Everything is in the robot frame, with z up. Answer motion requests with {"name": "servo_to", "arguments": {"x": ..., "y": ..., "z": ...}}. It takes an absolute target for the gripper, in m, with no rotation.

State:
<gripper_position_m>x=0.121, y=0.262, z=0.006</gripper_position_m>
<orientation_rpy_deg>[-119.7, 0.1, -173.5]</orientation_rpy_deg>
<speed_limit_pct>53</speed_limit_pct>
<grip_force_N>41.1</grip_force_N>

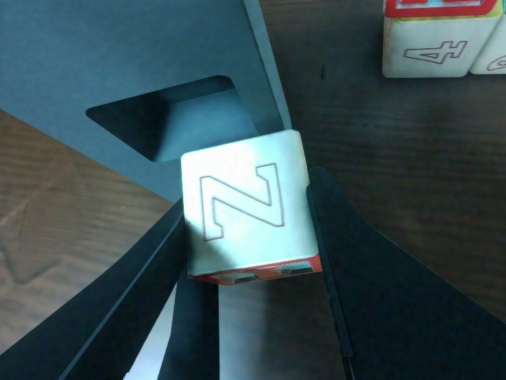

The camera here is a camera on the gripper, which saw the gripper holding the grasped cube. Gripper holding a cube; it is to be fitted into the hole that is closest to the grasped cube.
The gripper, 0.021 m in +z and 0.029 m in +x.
{"name": "servo_to", "arguments": {"x": 0.150, "y": 0.262, "z": 0.027}}

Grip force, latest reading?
41.1 N
